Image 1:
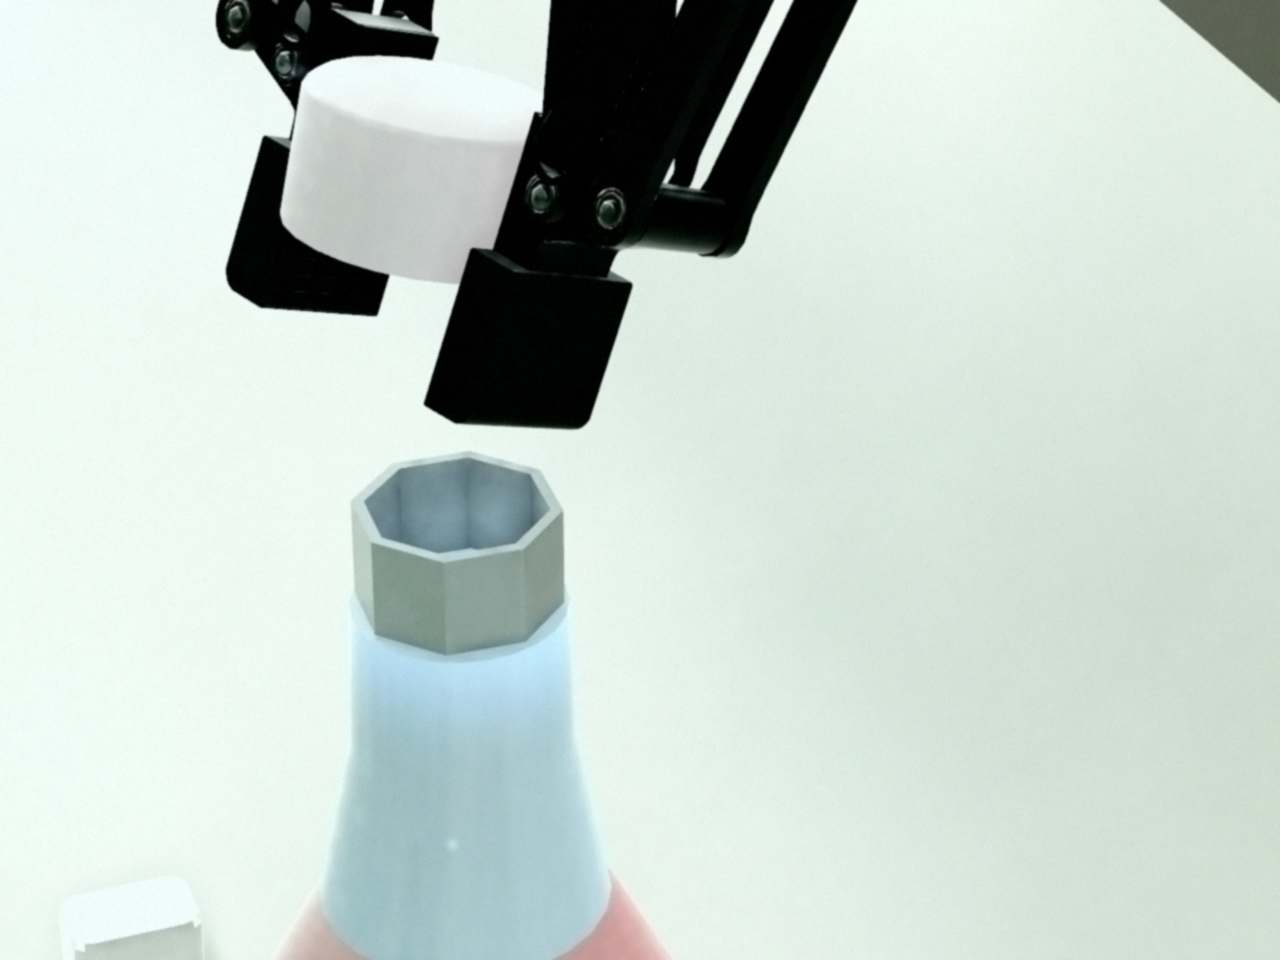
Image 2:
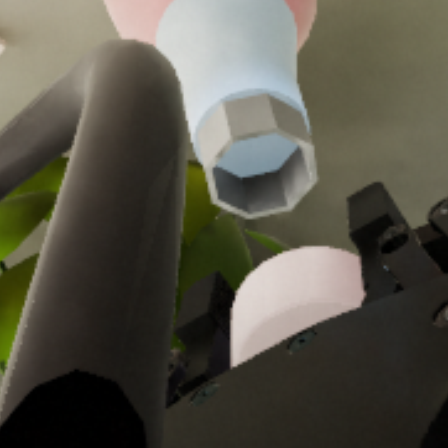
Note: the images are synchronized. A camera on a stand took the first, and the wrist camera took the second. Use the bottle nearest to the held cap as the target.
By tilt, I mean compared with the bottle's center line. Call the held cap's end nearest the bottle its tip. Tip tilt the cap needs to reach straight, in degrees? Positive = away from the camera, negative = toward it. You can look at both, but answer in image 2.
-13°
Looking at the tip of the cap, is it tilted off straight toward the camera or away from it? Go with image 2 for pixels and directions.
Away
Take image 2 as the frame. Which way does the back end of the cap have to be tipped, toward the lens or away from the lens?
Away from the lens
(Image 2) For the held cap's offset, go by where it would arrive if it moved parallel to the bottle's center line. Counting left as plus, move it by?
2.4 mm
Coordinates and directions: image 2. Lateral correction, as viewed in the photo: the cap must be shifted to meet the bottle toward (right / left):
Left
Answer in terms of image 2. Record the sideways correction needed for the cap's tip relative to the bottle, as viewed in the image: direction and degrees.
Left, 5°
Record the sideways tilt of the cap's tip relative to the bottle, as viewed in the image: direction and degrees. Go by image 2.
Right, 5°
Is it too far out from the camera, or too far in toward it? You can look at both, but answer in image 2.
Too far out from the camera, 4.7 mm.
